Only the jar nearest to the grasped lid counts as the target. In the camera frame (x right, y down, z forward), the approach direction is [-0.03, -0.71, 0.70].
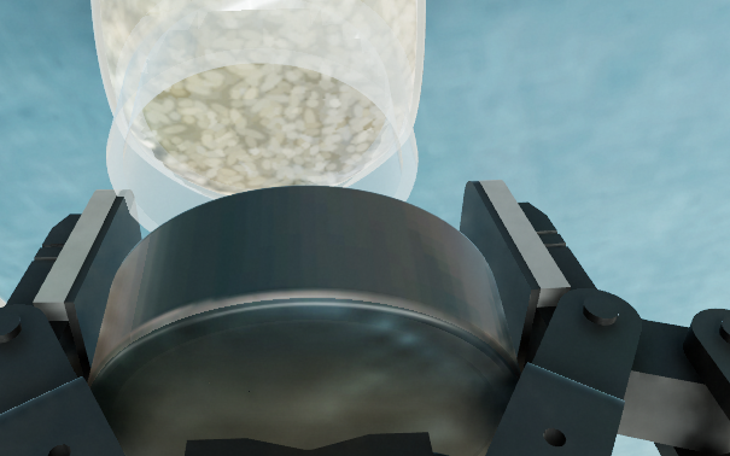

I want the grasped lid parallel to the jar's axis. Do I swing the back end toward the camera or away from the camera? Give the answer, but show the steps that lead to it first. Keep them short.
If it were straight, the grasped lid would be seen about 59° from end-on
It's seen about 55° from end-on
Its back end leans 59 - 55 = 4° toward the camera, so its leading end points away from the camera
Final answer: Away

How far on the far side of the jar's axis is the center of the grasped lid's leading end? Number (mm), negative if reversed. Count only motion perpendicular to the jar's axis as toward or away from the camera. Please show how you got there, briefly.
Leading end at (304, 322), jar at (264, 176)
Gap along the axis ≈ 29.4 mm
Pushed straight on, it lands at (300, 195)
Its miss has a component of 19.8 px away from the camera
Scale that way ≈ 3.4 px/mm
Offset = 19.8 / 3.4 = 5.8 mm
Final answer: +5.8

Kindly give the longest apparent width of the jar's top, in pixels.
312 px

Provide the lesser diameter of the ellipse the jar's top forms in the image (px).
218 px

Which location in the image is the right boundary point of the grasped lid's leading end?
(492, 322)

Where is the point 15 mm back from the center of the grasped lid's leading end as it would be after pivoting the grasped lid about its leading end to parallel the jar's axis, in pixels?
(306, 406)
